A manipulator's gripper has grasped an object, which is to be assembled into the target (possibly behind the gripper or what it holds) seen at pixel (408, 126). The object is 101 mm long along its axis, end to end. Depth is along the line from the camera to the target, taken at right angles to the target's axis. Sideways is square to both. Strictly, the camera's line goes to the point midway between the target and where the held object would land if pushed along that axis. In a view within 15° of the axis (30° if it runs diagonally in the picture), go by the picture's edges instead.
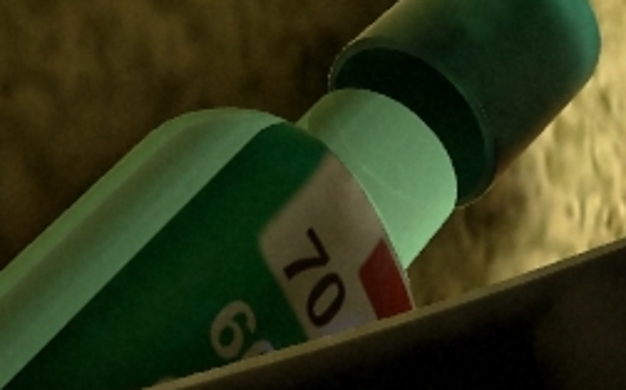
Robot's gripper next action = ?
Tilt the object's back end 3° toward the top of the picture, pivoting on its leading end. Shift the object 0.7 mm toward the top of the picture and 1.9 mm toward the viewer. Then push it straight in.
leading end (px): (380, 161)
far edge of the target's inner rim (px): (366, 166)
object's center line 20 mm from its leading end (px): (280, 273)
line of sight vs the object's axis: 49°
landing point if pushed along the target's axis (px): (404, 138)
